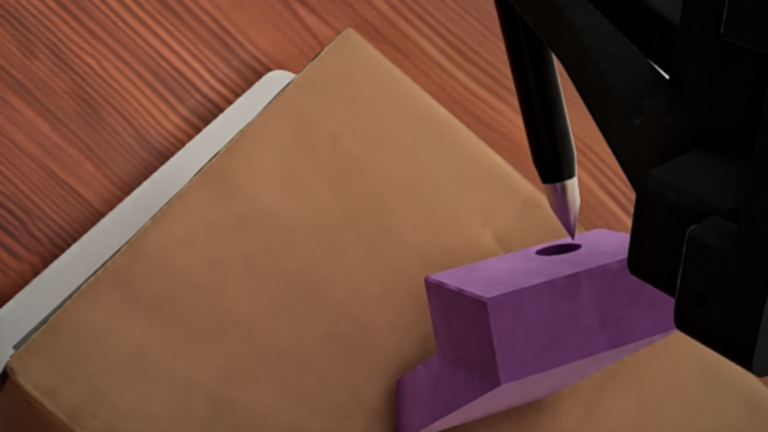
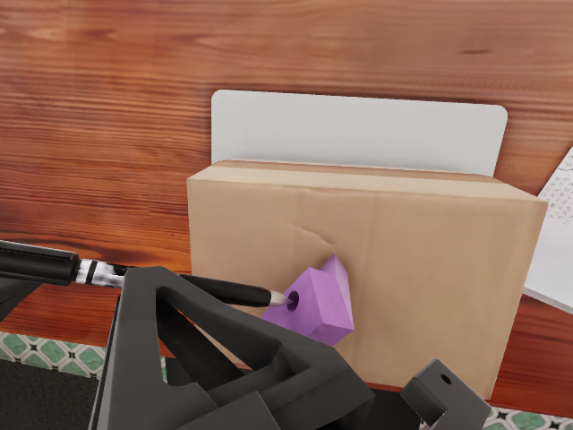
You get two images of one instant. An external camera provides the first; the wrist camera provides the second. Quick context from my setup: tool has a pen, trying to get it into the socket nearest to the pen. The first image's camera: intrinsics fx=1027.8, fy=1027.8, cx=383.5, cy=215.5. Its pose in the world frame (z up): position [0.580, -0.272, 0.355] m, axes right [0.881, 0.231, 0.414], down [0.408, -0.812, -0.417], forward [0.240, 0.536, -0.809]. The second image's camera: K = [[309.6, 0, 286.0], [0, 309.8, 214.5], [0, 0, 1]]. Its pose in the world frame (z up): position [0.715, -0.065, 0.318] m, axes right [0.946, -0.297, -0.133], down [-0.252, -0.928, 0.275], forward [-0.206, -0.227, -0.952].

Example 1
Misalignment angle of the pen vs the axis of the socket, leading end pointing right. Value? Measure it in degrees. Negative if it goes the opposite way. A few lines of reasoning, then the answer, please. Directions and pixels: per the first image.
Leading end at (573, 241)
30 mm back along its center line: (543, 114)
If it were straight, that would be at (553, 110)
The difference has a component of 9.8 px left
At about 4.59 px/mm, that's 9.8 / 4.59 = 2.1 mm
Its tail end leans asin(2.1 / 30) = 4° that way, so its leading end points right
Answer: 4

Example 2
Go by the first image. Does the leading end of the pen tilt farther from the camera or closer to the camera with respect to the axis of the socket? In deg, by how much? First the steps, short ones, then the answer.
If it were straight, the pen would be seen about 77° from end-on
It's seen about 73° from end-on
Its tail end leans 77 - 73 = 4° closer to the camera, so its leading end points farther from the camera
Answer: farther, 4°

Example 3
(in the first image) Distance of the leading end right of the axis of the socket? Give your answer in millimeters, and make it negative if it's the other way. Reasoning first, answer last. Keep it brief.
Leading end at (573, 241), socket at (558, 249)
Gap along the axis ≈ 1.6 mm
Pushed straight in, it lands at (574, 248)
Its miss has a component of 16.4 px right
Scale that way ≈ 4.45 px/mm
Offset = 16.4 / 4.45 = 3.7 mm
Answer: 3.7
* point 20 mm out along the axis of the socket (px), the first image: (544, 163)
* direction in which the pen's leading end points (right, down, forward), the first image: [0.26, 0.94, 0.22]
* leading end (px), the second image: (294, 302)
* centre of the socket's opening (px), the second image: (292, 301)
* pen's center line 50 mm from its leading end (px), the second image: (195, 287)
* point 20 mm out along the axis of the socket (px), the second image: (259, 292)
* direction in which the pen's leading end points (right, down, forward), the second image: [0.87, 0.25, 0.44]
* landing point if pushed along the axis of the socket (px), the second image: (296, 302)

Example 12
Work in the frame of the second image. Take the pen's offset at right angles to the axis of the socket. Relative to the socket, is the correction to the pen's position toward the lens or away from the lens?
Away from the lens

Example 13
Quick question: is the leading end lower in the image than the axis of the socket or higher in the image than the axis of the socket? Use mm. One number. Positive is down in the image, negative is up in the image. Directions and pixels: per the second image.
0.3
